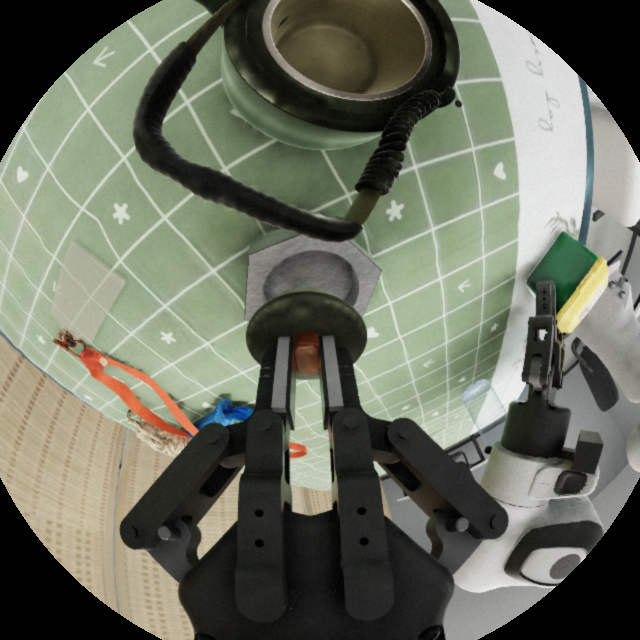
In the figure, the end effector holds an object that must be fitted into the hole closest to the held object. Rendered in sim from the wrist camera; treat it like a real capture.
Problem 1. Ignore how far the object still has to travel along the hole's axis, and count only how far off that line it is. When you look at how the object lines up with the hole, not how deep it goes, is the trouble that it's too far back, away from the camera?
No
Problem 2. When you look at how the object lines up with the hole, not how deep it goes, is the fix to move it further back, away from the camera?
Yes
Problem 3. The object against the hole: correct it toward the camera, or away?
away
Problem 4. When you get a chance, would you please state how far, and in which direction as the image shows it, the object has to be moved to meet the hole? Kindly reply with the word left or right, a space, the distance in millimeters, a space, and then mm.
right 6.8 mm
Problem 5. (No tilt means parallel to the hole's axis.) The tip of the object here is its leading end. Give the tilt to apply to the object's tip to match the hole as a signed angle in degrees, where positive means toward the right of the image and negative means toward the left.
-7°
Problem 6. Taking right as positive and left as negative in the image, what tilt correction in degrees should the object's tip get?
-7°
